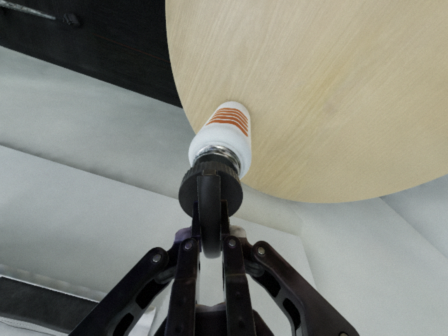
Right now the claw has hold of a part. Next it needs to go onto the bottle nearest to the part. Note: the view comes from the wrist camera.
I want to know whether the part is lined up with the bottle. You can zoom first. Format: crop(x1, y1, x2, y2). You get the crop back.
crop(160, 120, 310, 270)
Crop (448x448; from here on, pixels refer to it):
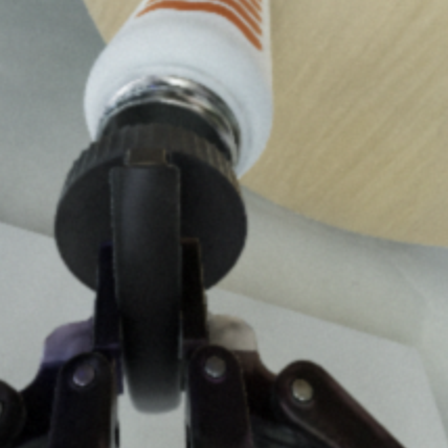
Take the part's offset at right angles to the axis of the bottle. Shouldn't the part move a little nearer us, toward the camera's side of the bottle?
Yes
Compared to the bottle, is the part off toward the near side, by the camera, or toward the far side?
Toward the far side, 8.8 mm.
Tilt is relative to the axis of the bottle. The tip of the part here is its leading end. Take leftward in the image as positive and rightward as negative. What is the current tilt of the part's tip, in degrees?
9°
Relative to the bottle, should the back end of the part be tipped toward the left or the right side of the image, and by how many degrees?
Toward the left side, 9 degrees
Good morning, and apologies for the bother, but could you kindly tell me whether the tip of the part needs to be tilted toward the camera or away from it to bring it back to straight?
Toward
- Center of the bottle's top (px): (162, 160)
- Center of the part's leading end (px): (152, 202)
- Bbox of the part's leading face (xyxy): [63, 122, 239, 270]
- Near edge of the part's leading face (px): (175, 124)
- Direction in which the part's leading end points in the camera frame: [-0.07, -0.44, 0.90]
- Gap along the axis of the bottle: 16.2 mm
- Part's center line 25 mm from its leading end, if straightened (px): (138, 249)
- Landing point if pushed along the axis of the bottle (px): (160, 177)
